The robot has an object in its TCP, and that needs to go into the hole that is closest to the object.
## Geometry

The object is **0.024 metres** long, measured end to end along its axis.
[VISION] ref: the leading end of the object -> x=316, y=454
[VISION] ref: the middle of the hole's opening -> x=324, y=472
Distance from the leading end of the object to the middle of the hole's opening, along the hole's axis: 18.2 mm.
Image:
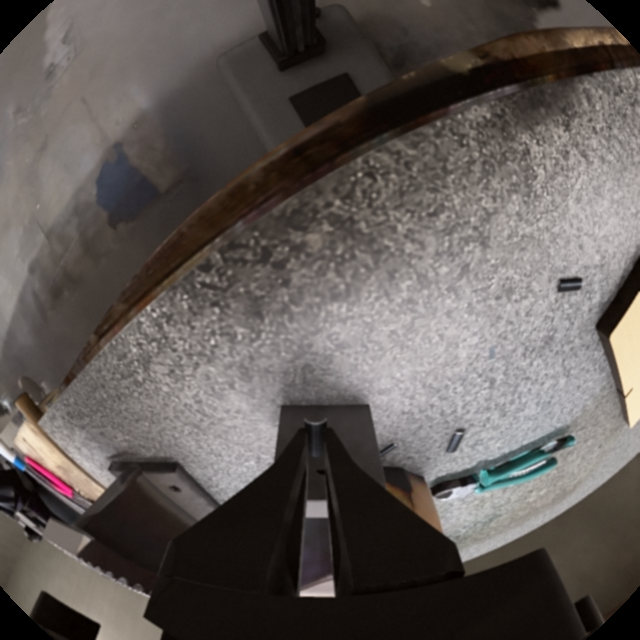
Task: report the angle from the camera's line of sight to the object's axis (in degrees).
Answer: 32°
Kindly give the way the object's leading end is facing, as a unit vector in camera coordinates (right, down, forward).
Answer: [0.01, 0.86, 0.51]
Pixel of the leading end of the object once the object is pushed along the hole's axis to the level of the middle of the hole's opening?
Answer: x=316, y=476
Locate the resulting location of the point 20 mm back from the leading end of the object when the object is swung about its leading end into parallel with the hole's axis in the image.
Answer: x=316, y=424
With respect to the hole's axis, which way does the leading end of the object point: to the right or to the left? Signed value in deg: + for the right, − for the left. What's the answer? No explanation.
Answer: 1
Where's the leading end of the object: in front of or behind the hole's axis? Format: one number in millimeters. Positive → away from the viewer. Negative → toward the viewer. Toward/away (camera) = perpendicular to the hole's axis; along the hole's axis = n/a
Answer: -2.5
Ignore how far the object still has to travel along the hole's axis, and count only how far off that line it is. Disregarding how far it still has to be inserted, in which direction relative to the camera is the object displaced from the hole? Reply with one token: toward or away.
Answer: toward
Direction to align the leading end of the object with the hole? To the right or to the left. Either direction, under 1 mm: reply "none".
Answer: Right
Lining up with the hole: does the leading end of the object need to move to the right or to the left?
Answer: Right
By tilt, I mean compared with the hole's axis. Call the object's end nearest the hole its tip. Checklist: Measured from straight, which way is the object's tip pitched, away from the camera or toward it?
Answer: The tip is pitched 4° away from the camera.
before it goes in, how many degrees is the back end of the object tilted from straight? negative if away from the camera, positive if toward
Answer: +4°
